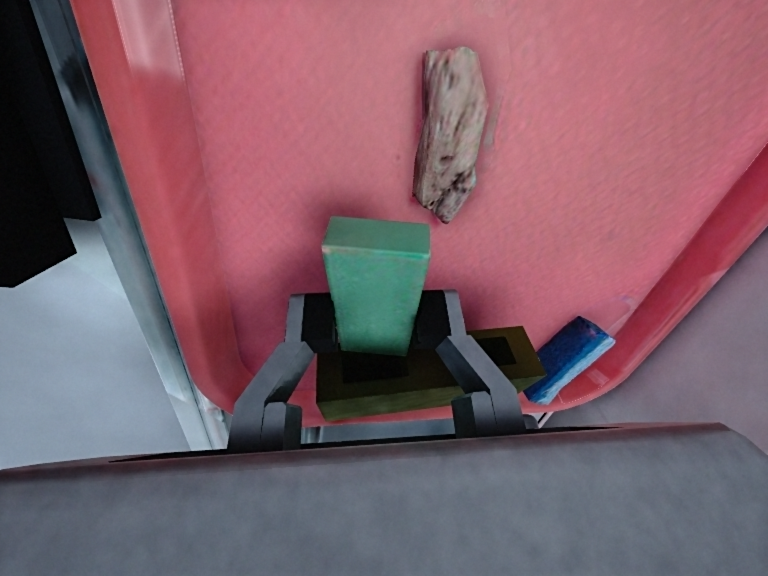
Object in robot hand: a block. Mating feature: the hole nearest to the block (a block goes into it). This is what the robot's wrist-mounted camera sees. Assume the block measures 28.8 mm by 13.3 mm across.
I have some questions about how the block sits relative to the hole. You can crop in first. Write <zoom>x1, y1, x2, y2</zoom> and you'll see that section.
<zoom>210, 150, 470, 410</zoom>
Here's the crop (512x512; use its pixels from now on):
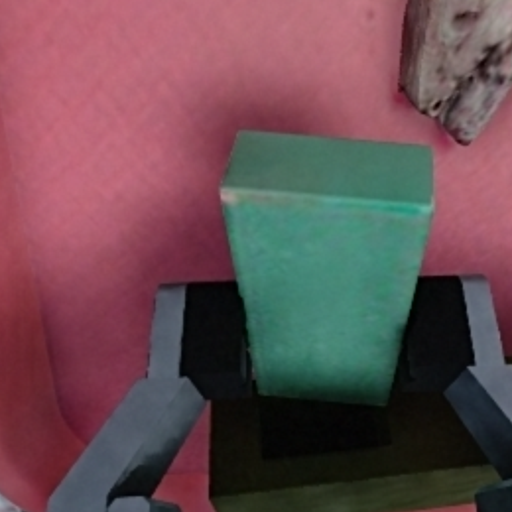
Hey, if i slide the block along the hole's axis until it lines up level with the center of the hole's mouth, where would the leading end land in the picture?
[324, 387]
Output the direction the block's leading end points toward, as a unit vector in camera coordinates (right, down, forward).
[-0.04, 0.62, 0.78]
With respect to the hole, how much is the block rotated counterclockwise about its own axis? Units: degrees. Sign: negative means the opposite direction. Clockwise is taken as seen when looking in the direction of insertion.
-12
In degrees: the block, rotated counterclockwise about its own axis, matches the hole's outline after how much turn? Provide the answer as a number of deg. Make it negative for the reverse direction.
12
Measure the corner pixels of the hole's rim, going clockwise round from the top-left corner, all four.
[256, 398], [381, 386], [392, 445], [258, 460]
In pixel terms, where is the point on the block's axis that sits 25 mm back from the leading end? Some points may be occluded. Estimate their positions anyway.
[326, 314]
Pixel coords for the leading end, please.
[325, 375]
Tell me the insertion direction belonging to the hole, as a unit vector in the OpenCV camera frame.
[-0.06, 0.60, 0.80]
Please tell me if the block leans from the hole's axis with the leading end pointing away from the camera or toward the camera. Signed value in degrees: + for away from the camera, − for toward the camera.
-1
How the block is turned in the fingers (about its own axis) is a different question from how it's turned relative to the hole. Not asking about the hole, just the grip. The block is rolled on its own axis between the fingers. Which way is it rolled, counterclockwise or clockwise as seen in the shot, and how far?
Clockwise, 8°
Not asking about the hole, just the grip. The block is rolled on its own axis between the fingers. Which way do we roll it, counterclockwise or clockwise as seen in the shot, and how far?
Counterclockwise, 8°
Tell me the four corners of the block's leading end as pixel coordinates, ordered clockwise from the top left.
[267, 344], [388, 355], [386, 408], [257, 396]
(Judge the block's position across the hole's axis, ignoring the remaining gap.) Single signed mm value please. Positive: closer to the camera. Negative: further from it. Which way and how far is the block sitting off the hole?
-8
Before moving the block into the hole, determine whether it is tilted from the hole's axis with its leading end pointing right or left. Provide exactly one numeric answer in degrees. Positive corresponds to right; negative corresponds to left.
1
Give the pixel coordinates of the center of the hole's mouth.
[323, 421]
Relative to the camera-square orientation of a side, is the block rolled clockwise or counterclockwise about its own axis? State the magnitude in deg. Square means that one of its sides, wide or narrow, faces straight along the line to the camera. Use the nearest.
4 deg clockwise
